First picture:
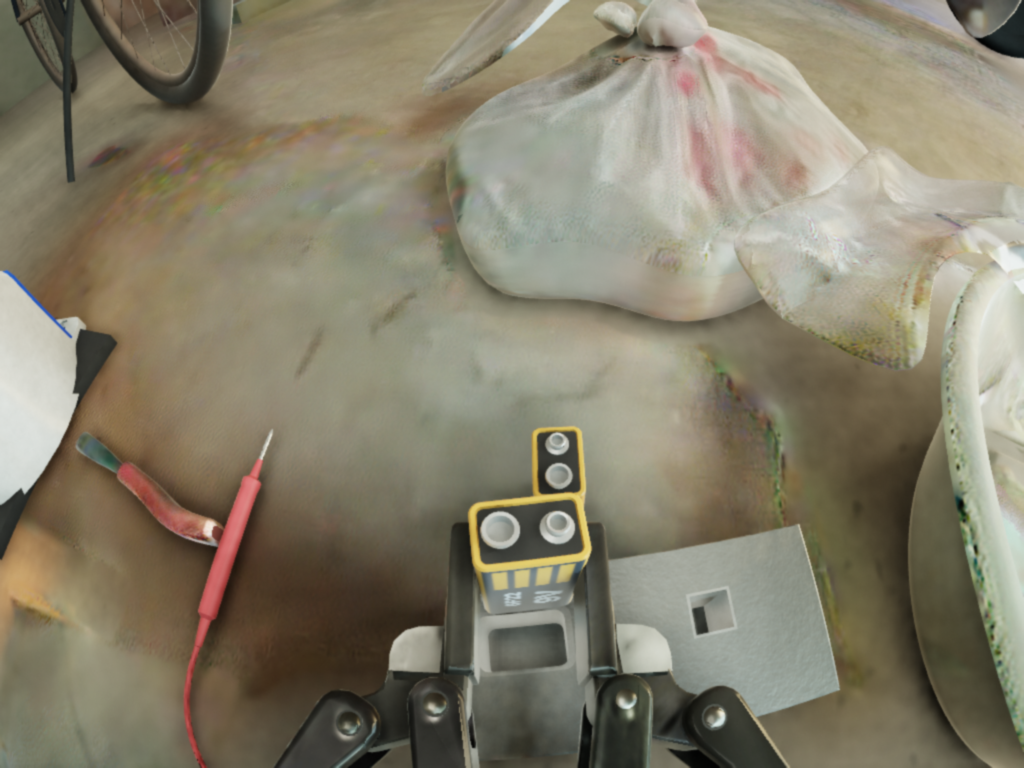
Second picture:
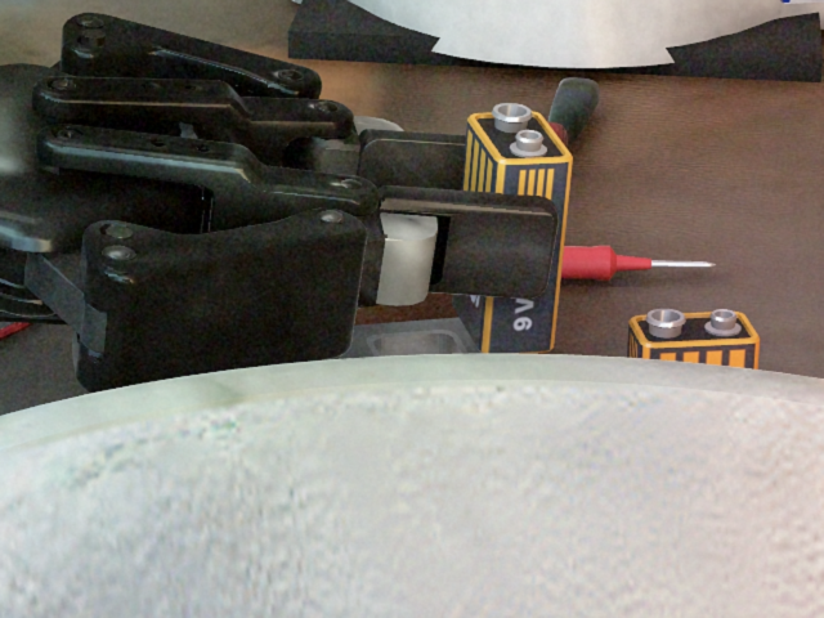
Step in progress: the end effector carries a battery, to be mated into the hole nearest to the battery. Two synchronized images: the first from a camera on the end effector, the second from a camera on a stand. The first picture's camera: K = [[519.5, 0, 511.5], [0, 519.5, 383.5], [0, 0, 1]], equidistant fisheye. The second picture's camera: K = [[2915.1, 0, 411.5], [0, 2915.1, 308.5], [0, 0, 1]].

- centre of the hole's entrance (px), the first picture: (522, 641)
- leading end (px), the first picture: (525, 584)
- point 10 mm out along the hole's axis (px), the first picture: (519, 637)
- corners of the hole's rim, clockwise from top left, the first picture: (475, 617), (563, 608), (570, 664), (479, 672)
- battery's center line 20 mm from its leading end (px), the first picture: (527, 564)
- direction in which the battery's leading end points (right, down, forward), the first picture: [0.01, 0.61, 0.79]
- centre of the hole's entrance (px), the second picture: (424, 359)
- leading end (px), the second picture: (502, 327)
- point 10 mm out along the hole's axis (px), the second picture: (425, 316)
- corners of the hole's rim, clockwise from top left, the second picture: (370, 338), (449, 332), (479, 381), (398, 388)
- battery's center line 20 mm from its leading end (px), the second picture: (509, 243)
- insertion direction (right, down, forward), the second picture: [-0.01, 0.92, 0.39]
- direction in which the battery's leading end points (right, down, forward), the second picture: [-0.07, 0.89, 0.45]
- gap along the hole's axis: 7.5 mm
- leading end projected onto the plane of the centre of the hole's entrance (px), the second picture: (501, 359)
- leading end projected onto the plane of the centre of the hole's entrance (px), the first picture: (527, 589)
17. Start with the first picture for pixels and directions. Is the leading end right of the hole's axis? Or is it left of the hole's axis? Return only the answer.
right
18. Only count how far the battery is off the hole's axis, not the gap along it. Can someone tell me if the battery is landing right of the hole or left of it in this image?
It's landing right of it.
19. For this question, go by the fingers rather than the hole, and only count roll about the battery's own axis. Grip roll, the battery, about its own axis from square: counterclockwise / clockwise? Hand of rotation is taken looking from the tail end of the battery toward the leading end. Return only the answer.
counterclockwise
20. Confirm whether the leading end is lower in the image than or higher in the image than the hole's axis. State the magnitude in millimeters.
16.5 mm higher
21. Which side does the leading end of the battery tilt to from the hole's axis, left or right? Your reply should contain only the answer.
left
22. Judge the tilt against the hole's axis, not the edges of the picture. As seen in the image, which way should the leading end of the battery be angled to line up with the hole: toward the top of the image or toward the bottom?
top
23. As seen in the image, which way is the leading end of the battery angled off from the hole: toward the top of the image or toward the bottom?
bottom
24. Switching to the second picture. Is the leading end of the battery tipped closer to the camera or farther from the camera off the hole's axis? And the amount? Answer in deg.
4 degrees farther
